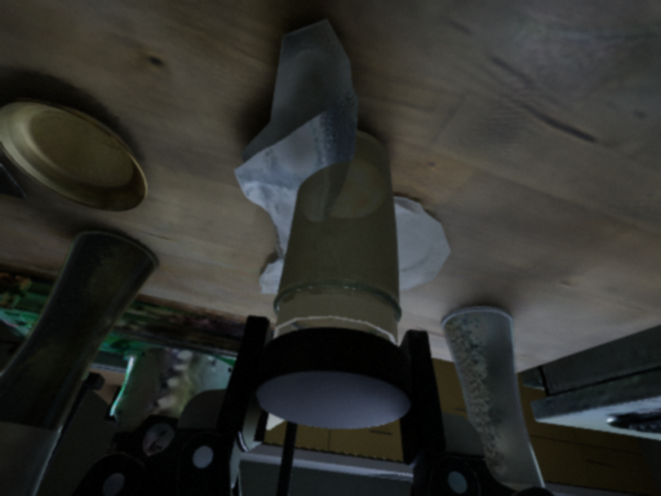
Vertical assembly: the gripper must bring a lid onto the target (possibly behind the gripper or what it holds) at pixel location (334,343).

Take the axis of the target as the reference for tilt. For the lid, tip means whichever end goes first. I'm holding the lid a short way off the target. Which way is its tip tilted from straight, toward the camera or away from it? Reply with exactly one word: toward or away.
away
